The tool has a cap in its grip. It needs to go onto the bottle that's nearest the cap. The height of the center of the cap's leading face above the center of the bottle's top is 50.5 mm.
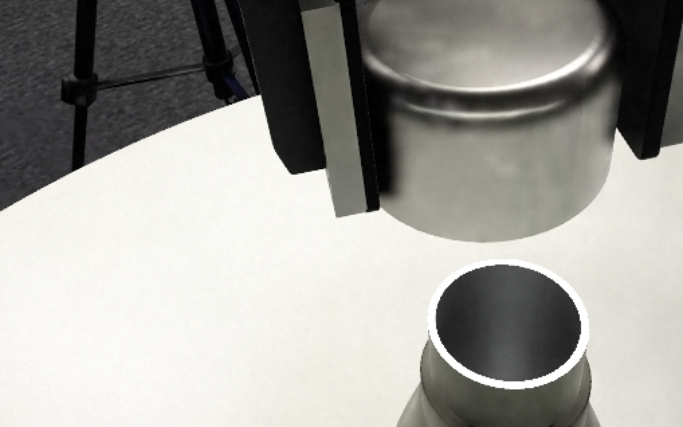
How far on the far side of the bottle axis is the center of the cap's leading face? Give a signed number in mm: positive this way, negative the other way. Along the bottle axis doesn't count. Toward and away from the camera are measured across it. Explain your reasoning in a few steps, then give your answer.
Bottom at [479, 156], bottle at [506, 319]
Gap along the axis ≈ 50.5 mm
Pushed straight on, it lands at [476, 339]
Its miss has a component of 22.9 px towards the camera
Scale that way ≈ 4.09 px/mm
Offset = 22.9 / 4.09 = 5.6 mm
Final answer: -5.6

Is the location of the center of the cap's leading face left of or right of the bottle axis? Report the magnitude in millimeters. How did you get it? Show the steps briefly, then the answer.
Bottom at [479, 156], bottle at [506, 319]
Gap along the axis ≈ 50.5 mm
Pushed straight on, it lands at [476, 339]
Its miss has a component of 29.7 px left
Scale that way ≈ 5.07 px/mm
Offset = 29.7 / 5.07 = 5.9 mm
Final answer: 5.9 mm left

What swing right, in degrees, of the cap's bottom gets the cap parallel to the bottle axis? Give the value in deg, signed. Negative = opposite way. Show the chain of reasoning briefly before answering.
Bottom at [479, 156]
20 mm back along its center line: [479, 55]
If it were straight, that would be at [481, 55]
The difference has a component of 2.0 px left
At about 7.08 px/mm, that's 2.0 / 7.08 = 0.3 mm
Its tail end leans asin(0.3 / 20) = 1° that way, so its bottom points right
Final answer: -1

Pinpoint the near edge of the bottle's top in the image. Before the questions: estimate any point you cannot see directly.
[505, 389]

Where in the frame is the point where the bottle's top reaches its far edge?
[508, 258]

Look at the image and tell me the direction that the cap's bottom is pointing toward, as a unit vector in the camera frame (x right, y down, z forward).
[0.15, 0.73, 0.67]

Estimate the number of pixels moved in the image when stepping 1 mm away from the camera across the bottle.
4.0

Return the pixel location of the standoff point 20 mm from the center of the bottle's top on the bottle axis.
[510, 255]

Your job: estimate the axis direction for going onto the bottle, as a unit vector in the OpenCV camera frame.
[0.13, 0.73, 0.67]
